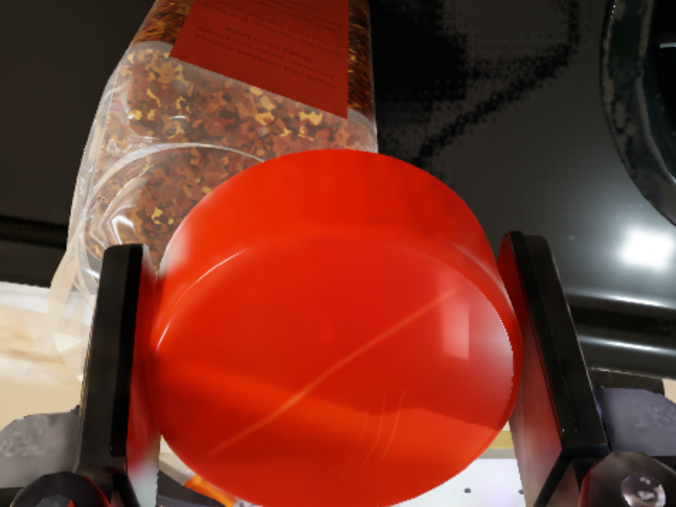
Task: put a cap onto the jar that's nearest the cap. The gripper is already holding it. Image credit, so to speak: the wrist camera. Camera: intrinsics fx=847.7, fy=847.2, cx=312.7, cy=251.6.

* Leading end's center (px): [327, 301]

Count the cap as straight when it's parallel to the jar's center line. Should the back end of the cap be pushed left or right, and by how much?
Left, 4.9°

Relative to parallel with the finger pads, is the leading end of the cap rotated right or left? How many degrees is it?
1.0° left
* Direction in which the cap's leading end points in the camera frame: [-0.06, -0.54, 0.84]

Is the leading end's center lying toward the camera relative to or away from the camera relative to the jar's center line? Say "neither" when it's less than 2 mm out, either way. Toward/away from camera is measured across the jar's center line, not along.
Toward

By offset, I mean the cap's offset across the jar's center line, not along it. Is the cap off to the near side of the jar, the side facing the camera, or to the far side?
near
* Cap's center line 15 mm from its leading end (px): [334, 360]

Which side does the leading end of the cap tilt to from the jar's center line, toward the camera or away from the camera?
Away

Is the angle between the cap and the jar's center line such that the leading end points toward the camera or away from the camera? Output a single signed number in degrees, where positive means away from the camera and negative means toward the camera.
1.9

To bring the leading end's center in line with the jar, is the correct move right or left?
Left

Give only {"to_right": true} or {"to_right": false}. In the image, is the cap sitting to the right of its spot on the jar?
{"to_right": true}
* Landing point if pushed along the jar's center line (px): [327, 285]
